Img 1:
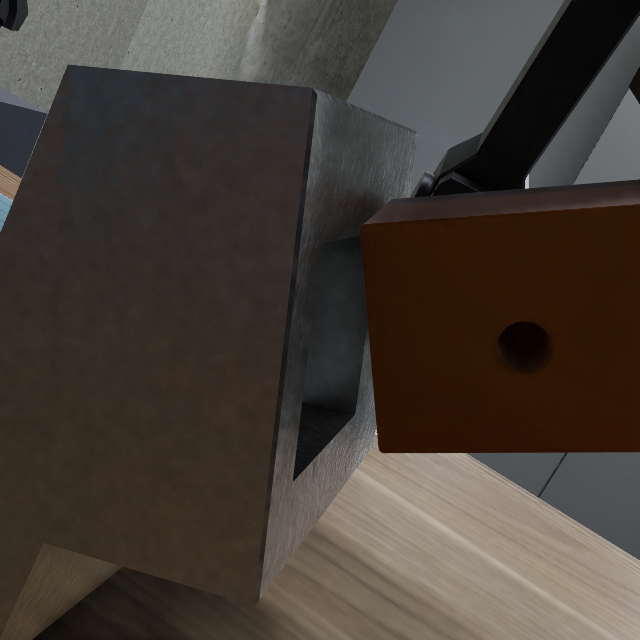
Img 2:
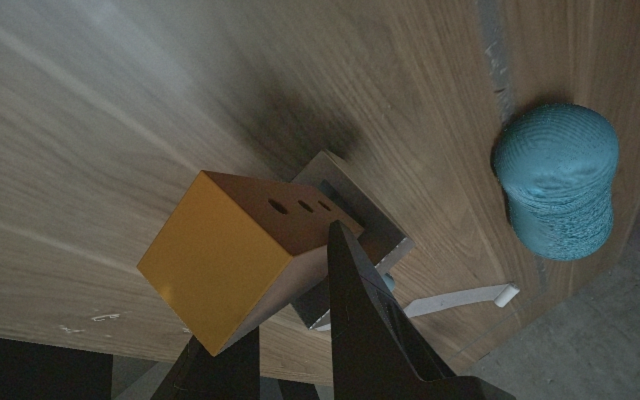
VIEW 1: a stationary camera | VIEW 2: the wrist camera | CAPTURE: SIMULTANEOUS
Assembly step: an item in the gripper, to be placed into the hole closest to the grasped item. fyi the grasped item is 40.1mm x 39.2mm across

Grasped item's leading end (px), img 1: (384, 314)
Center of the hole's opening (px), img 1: (341, 343)
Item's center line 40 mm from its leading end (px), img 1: (607, 303)
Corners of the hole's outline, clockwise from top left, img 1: (321, 243), (380, 231), (355, 414), (292, 482)
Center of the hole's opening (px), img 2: (321, 223)
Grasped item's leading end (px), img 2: (318, 233)
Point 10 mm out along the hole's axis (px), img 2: (315, 220)
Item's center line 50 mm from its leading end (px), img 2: (283, 242)
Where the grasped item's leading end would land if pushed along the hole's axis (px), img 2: (323, 234)
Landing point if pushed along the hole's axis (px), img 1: (350, 308)
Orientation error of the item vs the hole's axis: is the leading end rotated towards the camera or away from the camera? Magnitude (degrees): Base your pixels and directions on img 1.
Towards, 2.6°
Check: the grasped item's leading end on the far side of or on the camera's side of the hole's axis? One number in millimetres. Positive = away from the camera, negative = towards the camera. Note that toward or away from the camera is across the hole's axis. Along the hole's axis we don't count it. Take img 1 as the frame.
2
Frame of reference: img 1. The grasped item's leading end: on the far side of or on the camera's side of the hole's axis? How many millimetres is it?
Far side, 2 mm
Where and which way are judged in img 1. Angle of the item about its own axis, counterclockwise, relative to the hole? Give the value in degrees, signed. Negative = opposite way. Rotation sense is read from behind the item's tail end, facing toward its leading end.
5.2
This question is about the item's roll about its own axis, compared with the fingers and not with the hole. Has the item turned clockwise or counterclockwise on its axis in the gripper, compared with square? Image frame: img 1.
Counterclockwise
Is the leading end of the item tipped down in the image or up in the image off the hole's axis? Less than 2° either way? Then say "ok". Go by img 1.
Down
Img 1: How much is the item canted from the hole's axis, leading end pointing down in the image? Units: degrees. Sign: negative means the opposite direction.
12.6
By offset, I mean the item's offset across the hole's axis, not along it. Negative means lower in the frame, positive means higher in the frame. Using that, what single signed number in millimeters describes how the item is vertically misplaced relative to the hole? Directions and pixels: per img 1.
+7 mm
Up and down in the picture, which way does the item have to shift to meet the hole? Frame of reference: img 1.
Down
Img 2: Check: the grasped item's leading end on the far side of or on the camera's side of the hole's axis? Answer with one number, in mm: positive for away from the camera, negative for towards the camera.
-4
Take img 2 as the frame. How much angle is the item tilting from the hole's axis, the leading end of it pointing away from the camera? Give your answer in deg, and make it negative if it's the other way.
8.2
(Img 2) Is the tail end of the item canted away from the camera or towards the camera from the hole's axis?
Towards
